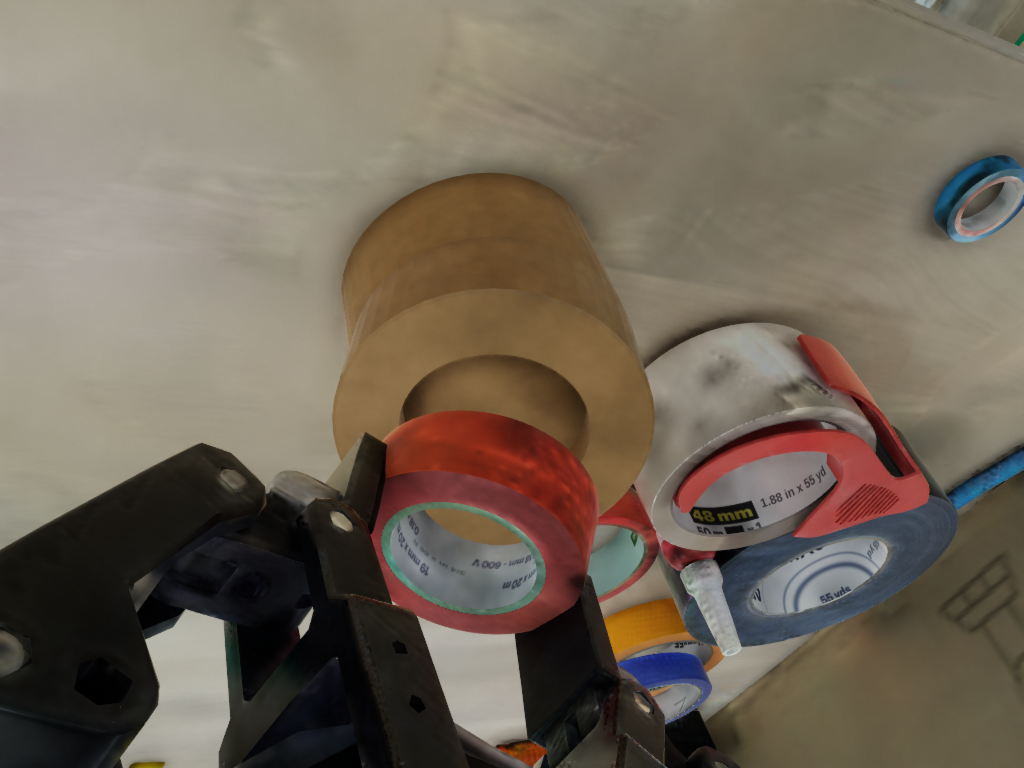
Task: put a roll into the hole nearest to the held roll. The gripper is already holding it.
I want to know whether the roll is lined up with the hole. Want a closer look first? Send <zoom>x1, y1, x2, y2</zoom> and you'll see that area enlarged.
<zoom>200, 160, 690, 650</zoom>
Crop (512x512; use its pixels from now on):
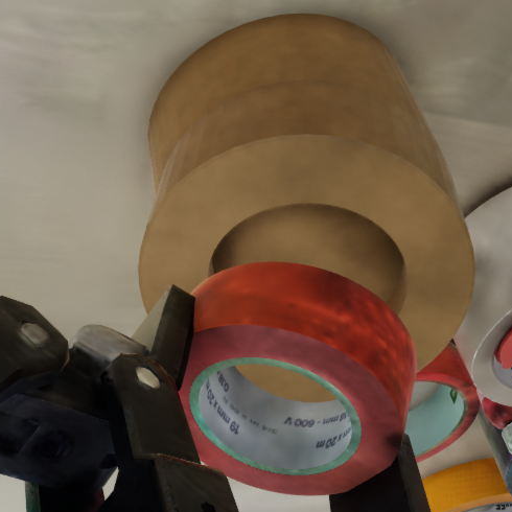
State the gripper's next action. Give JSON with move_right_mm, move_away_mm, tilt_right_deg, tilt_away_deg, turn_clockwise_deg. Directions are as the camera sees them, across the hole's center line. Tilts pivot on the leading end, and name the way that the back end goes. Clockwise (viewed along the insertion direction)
{"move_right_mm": 2.6, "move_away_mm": 12.2, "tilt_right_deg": 12, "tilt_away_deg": -5, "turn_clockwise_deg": 0}
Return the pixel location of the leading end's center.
(296, 351)
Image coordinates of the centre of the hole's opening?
(307, 286)
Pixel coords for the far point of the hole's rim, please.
(306, 362)
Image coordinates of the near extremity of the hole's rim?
(308, 200)
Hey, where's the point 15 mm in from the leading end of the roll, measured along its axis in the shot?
(281, 403)
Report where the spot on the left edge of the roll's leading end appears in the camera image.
(180, 333)
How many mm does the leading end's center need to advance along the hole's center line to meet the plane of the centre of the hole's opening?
40 mm
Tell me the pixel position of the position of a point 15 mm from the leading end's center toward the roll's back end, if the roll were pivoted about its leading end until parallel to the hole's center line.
(295, 400)
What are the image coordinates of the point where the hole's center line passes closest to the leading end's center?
(307, 392)
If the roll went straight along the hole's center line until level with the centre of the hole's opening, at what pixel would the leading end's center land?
(297, 249)
